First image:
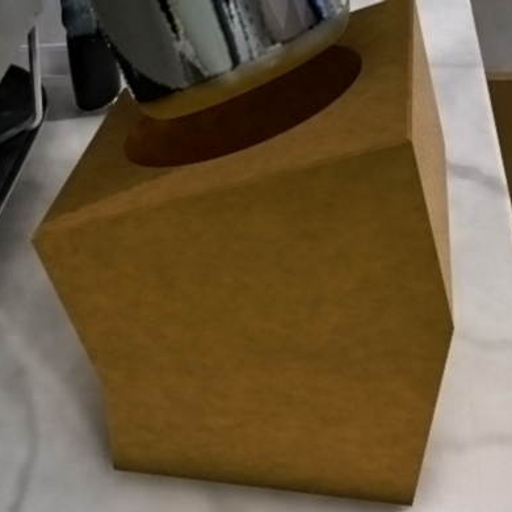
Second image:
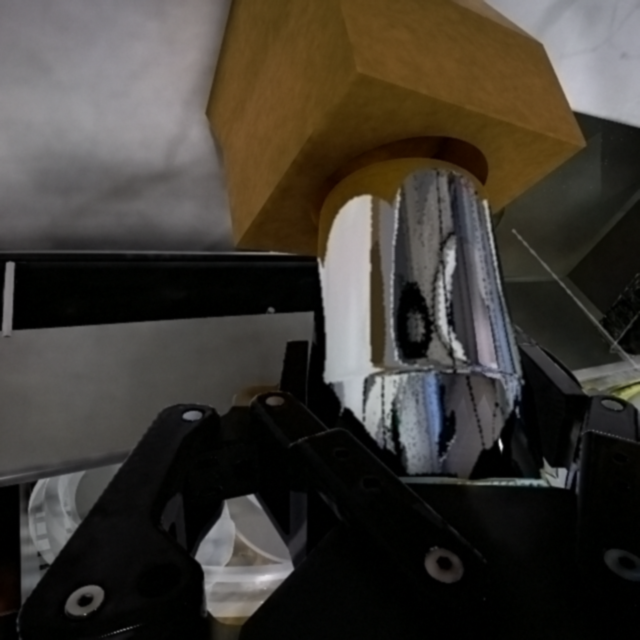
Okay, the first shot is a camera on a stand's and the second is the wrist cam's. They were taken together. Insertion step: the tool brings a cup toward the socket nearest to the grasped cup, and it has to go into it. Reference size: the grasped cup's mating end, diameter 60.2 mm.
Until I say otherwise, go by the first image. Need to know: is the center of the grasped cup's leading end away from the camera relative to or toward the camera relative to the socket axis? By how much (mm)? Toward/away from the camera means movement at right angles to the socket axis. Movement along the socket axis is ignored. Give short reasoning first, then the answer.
The first image: leading end at [246, 76], socket at [236, 103]
The second image: leading end at [401, 203], socket at [398, 198]
Let g be the gap along the axis, d the offset away from the first image's camera, and s the offset to the right in the first image
s ≈ 4.5 mm
In the first image it looks 5.6 mm out along the axis: 0.95 g + 0.32 d = 5.6
In the second image it looks 0.7 mm across the axis (right is positive): -0.86 d + 0.51 s = 0.7
Solving: g = 5.3 mm, d = 1.9 mm
Answer: 1.9 mm away
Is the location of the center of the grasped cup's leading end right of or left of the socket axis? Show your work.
Leading end at [246, 76], socket at [236, 103]
Gap along the axis ≈ 5.3 mm
Pushed straight in, it lands at [252, 95]
Its miss has a component of 17.5 px right
Scale that way ≈ 3.93 px/mm
Offset = 17.5 / 3.93 = 4.5 mm
Answer: right
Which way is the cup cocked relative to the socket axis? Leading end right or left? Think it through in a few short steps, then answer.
Leading end at [246, 76]
20 mm back along its center line: [218, 1]
If it were straight, that would be at [222, 1]
The difference has a component of 3.9 px left
At about 4.15 px/mm, that's 3.9 / 4.15 = 0.9 mm
Its back end leans asin(0.9 / 20) = 3° that way, so its leading end points right
Answer: right
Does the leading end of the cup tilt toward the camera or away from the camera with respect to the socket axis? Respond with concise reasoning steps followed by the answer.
If it were straight, the cup would be seen about 72° from end-on
It's seen about 82° from end-on
Its back end leans 82 - 72 = 10° away from the camera, so its leading end points toward the camera
Answer: toward
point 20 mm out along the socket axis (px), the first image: [212, 31]
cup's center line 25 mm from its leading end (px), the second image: [405, 267]
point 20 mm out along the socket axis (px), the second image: [410, 246]
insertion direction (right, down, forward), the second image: [-0.17, -0.92, 0.35]
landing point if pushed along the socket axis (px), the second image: [398, 191]
